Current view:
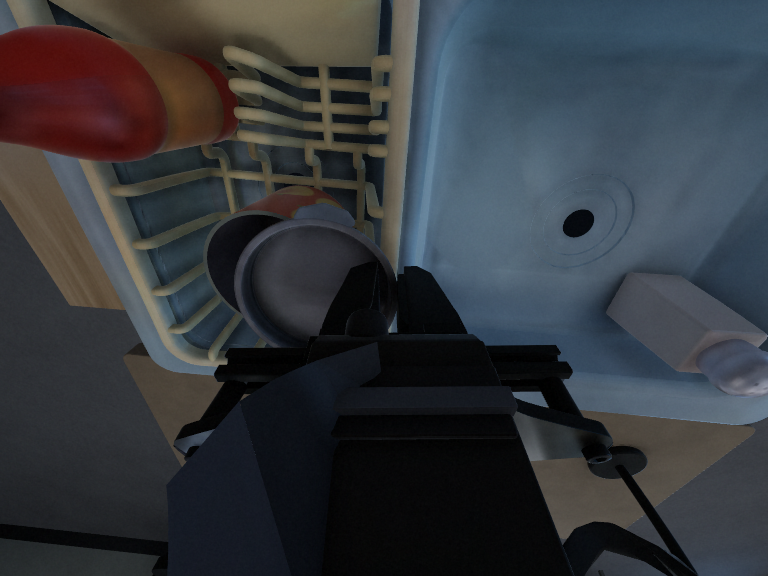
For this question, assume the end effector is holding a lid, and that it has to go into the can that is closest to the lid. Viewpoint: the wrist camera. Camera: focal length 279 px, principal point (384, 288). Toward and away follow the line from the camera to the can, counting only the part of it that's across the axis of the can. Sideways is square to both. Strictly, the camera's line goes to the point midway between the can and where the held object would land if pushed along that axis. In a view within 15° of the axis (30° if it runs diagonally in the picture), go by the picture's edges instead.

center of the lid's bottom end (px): (321, 289)
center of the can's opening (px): (272, 277)
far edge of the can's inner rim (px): (248, 317)
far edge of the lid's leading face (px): (288, 335)
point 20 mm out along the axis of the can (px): (252, 301)
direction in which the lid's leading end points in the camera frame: [-0.03, -0.44, 0.90]
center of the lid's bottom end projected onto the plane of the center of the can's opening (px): (326, 278)
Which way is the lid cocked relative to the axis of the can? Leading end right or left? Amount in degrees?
left, 1.7 deg
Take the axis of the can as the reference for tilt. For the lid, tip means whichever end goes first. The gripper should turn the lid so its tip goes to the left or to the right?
So the tip goes to the right.
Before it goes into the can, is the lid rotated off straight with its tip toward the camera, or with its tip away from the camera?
It's rotated with its tip away from the camera.
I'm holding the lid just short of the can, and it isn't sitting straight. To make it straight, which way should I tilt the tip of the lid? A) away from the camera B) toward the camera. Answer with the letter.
B
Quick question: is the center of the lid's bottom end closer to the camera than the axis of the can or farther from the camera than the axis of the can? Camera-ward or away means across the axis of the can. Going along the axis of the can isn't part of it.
closer
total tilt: 7.4 deg
